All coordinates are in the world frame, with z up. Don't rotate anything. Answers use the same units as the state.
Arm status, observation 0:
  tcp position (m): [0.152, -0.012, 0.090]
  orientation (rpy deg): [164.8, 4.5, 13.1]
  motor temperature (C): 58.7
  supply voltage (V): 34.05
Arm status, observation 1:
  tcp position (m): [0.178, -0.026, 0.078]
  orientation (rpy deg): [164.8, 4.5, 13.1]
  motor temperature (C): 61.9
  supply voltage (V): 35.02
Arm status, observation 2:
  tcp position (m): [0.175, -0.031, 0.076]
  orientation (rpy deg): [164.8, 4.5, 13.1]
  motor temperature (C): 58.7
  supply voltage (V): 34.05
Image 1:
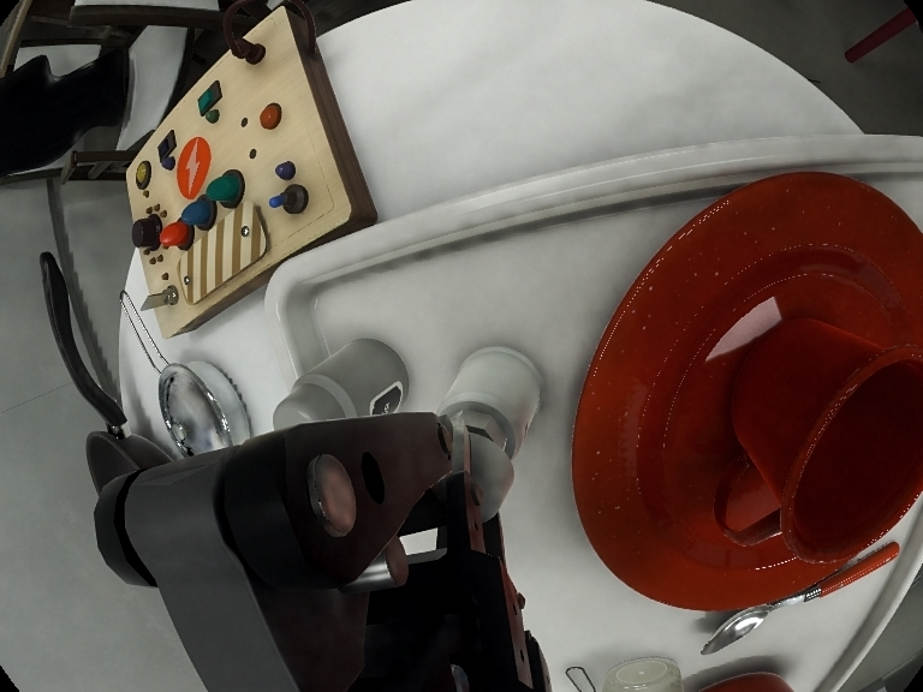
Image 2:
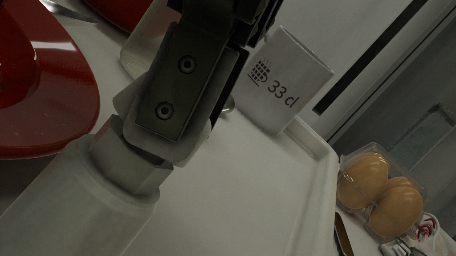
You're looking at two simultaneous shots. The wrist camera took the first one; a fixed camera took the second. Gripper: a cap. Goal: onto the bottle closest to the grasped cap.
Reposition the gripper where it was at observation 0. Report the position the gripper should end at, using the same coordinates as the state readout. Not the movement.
[0.152, -0.012, 0.090]
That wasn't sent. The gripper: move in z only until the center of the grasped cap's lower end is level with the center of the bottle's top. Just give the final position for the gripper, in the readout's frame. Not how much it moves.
[0.175, -0.031, 0.073]
